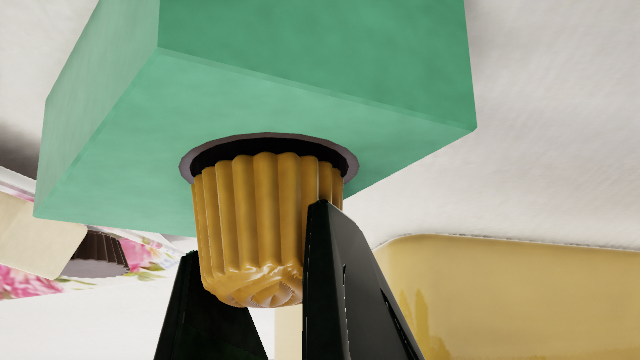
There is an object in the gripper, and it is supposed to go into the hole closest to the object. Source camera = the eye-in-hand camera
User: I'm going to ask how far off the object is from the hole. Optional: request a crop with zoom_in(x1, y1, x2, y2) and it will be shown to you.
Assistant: zoom_in(140, 70, 410, 340)
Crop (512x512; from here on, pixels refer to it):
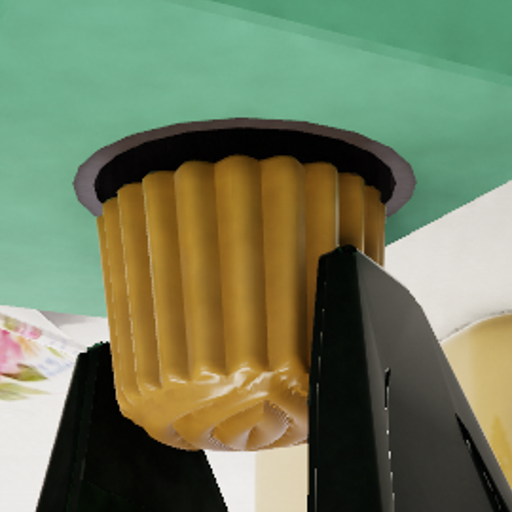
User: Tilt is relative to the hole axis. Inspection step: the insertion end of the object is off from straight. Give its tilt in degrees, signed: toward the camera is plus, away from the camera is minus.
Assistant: -2°
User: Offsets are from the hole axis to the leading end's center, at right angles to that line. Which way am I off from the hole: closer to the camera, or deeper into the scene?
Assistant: Deeper into the scene.
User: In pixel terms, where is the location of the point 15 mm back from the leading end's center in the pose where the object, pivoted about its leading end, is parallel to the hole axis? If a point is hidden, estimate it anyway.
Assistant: (242, 364)
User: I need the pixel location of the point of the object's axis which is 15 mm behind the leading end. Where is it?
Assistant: (248, 362)
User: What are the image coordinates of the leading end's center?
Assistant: (241, 214)
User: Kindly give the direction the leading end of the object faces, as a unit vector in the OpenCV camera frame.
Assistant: [-0.07, -0.93, 0.37]
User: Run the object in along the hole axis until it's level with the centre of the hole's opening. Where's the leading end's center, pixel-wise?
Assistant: (241, 198)
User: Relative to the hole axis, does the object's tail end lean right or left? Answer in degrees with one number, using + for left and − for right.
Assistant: -2
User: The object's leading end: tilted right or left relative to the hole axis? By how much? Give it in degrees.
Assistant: 2° left
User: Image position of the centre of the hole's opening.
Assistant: (245, 191)
